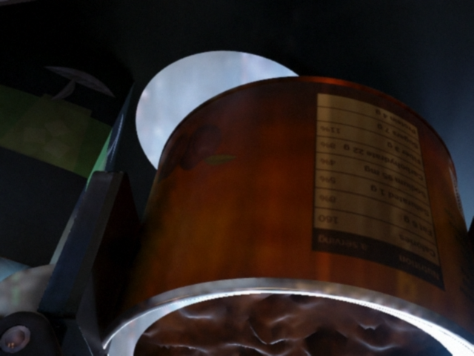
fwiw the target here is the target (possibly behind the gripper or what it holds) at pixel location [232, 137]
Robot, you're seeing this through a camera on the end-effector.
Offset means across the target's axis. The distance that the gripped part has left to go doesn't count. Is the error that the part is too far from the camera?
No
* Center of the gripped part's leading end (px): [301, 197]
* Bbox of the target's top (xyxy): [135, 51, 332, 206]
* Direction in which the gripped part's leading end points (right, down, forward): [0.12, -0.70, 0.70]
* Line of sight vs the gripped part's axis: 47°
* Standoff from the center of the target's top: 41.1 mm
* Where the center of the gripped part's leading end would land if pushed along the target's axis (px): [306, 112]
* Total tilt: 1°
